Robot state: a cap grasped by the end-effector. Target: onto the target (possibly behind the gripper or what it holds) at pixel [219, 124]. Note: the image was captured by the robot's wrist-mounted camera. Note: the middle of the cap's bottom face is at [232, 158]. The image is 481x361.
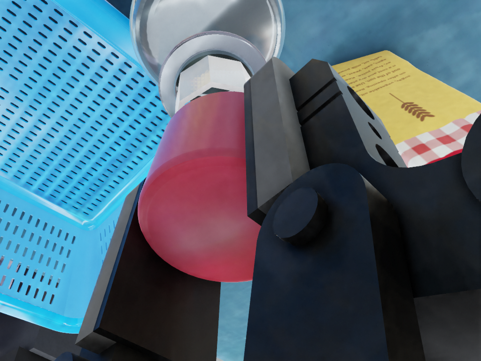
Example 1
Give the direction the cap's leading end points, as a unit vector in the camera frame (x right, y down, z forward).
[0.05, -0.61, 0.79]
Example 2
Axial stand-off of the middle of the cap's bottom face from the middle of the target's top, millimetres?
25.6 mm
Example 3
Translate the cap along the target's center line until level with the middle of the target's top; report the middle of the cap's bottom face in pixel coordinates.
[224, 100]
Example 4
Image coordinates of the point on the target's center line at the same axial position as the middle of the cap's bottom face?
[227, 184]
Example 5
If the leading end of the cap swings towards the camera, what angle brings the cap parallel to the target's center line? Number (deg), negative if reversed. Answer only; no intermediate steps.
+1
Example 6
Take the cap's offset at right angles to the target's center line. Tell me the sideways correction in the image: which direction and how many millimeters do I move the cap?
Left, 2.0 mm
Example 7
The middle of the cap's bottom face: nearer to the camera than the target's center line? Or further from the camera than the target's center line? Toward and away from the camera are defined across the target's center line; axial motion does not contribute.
nearer
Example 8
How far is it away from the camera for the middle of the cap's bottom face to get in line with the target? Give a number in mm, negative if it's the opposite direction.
+6.7
